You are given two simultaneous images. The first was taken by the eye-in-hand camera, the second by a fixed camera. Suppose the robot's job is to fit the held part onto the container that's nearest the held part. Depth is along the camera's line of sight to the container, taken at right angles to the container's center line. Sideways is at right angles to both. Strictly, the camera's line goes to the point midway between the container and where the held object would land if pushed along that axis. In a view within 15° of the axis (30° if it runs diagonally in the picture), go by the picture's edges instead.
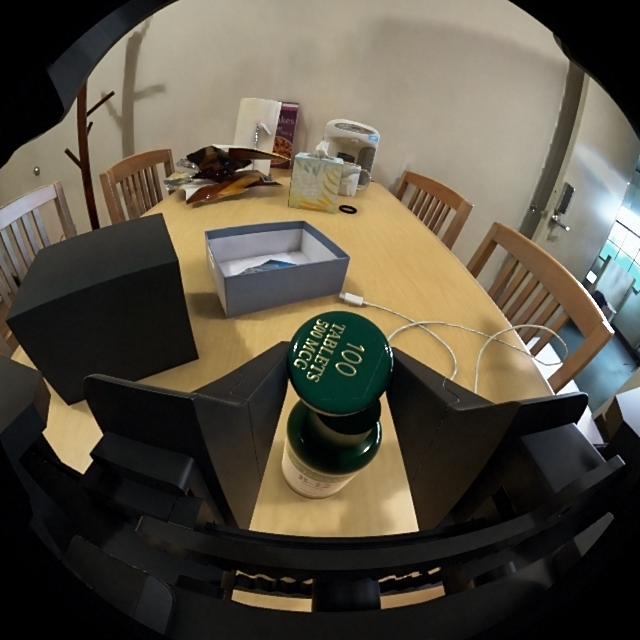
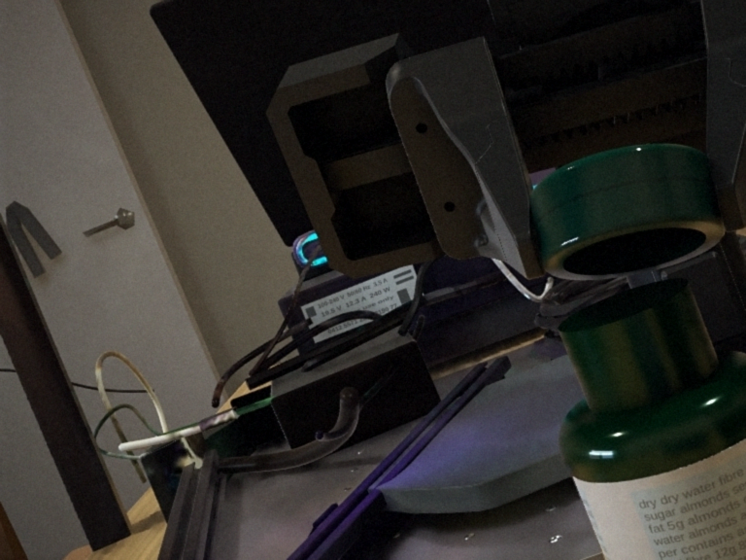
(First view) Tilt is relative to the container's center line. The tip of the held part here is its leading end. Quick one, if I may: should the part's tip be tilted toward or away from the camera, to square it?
Toward

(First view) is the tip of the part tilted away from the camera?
yes

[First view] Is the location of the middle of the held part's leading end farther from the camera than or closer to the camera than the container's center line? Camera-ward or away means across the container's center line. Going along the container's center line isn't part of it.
farther

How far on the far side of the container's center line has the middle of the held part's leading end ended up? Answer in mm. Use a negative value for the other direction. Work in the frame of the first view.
+5.8
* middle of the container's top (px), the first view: (348, 403)
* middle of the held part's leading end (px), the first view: (337, 369)
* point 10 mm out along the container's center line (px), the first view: (354, 391)
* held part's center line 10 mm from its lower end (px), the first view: (339, 364)
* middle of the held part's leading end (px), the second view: (633, 252)
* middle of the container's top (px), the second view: (622, 304)
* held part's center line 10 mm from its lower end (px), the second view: (624, 209)
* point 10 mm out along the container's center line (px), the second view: (606, 264)
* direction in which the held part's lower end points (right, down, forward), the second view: [0.14, 0.95, -0.28]
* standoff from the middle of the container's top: 11.7 mm
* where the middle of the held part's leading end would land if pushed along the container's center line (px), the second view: (653, 302)
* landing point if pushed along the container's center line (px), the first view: (331, 385)

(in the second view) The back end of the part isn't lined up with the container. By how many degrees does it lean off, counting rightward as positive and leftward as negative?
+9°

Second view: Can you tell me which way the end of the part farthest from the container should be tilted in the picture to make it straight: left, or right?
Left

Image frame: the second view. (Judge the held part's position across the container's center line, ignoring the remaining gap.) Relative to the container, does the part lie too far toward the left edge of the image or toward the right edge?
It lies too far toward the right edge.

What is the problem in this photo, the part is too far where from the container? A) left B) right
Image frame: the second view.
B
